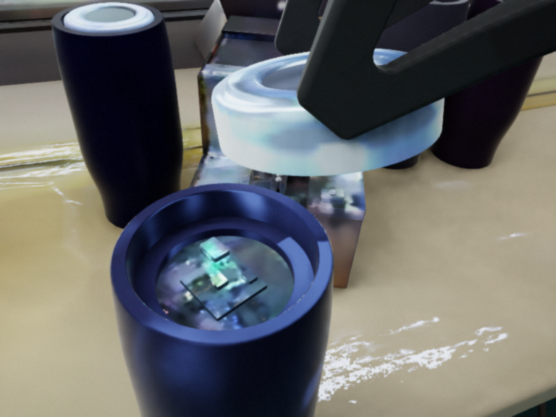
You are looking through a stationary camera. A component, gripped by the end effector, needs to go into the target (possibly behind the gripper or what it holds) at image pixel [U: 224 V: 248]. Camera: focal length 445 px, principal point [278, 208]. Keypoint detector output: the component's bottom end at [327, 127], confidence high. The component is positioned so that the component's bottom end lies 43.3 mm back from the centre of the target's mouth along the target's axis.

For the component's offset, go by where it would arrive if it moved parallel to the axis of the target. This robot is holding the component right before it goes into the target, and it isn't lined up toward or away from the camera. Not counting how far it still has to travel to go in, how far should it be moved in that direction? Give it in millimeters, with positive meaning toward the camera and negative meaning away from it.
+6.4 mm
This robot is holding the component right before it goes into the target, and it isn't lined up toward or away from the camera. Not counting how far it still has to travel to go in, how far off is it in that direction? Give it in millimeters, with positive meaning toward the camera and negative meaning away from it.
-6.4 mm
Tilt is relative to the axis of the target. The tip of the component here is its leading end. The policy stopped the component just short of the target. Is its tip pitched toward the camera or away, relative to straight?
Its tip is pitched toward the camera.
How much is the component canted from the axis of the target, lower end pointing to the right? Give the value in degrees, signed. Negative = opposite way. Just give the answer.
9
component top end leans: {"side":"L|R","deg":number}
{"side":"L","deg":9}
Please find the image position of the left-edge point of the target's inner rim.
[129, 243]
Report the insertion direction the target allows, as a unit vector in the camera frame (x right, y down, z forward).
[-0.05, 0.76, 0.65]
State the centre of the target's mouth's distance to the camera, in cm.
14.8 cm
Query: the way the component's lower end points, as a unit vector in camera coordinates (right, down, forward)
[0.11, 0.86, 0.50]
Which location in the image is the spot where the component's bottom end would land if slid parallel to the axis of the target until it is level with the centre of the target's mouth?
[311, 239]
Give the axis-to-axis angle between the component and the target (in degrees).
14°
